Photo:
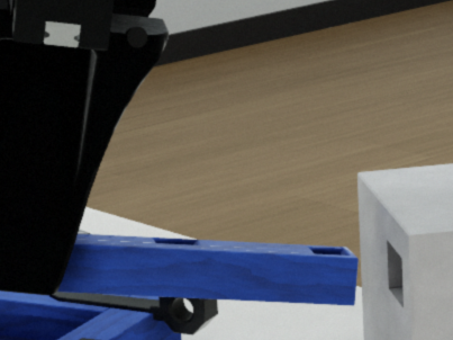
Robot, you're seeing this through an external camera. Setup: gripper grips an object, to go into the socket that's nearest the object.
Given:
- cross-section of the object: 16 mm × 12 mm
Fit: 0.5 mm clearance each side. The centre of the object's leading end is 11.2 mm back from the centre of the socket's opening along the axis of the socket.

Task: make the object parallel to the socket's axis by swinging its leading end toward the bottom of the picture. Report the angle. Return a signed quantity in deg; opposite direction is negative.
-8
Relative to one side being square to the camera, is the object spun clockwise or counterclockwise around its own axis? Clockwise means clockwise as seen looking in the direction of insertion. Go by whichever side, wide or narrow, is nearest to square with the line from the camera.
Clockwise
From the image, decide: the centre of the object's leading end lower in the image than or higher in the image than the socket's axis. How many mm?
0 mm
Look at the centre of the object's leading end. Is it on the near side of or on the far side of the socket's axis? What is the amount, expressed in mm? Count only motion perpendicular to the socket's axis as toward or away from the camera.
0 mm
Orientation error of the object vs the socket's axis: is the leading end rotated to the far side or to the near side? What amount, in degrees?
0°
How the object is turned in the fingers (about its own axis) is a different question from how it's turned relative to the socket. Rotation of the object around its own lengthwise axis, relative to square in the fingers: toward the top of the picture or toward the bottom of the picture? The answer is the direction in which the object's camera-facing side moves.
Up
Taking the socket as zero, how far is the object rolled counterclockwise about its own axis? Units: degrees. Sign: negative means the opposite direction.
+6
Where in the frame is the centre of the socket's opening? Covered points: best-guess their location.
[395, 273]
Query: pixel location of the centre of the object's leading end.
[351, 276]
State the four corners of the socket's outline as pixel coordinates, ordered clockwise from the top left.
[386, 239], [401, 258], [403, 308], [388, 288]
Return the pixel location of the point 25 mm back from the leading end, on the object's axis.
[252, 271]
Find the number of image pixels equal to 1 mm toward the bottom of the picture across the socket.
4.0
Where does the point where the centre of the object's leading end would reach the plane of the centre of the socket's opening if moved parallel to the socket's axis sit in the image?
[394, 271]
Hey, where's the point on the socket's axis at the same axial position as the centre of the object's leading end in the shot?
[351, 278]
